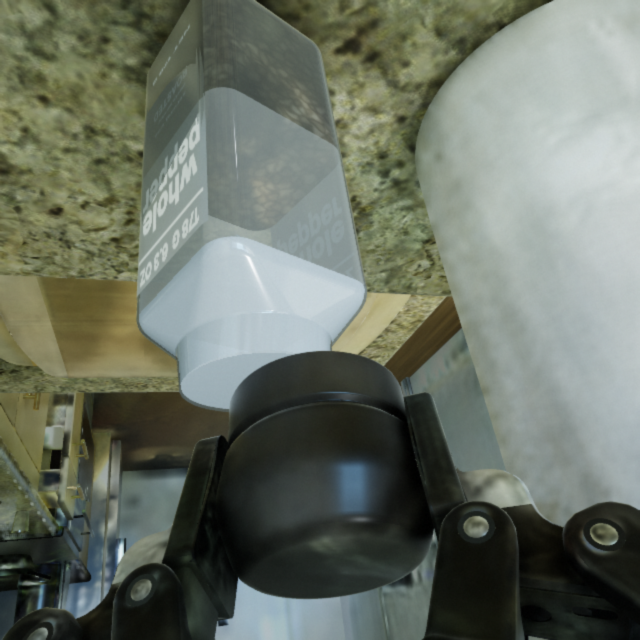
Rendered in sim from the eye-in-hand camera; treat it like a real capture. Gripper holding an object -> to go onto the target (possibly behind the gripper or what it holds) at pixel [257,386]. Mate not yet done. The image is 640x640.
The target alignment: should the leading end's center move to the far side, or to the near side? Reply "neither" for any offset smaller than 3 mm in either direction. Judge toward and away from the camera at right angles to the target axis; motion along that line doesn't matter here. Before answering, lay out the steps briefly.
Leading end at (316, 405), target at (257, 386)
Gap along the axis ≈ 6.9 mm
Pushed straight on, it lands at (313, 382)
Its miss has a component of 2.6 px to the far side
Scale that way ≈ 1.36 px/mm
Offset = 2.6 / 1.36 = 1.9 mm
=> neither
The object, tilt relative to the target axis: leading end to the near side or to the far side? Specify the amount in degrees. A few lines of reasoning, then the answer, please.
If it were straight, the object would be seen about 70° from end-on
It's seen about 55° from end-on
Its rear end leans 70 - 55 = 15° to the near side, so its leading end points to the far side
=> far side, 15 degrees
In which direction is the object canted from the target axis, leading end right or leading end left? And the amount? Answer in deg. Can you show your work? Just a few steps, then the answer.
Leading end at (316, 405)
30 mm back along its center line: (328, 510)
If it were straight, that would be at (331, 520)
The difference has a component of 3.5 px left
At about 4.13 px/mm, that's 3.5 / 4.13 = 0.8 mm
Its rear end leans asin(0.8 / 30) = 2° that way, so its leading end points right
=> right, 2 degrees
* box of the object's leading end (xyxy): [229, 348, 401, 451]
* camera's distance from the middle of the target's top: 14.9 cm
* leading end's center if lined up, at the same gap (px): (259, 410)
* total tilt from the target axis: 15 degrees
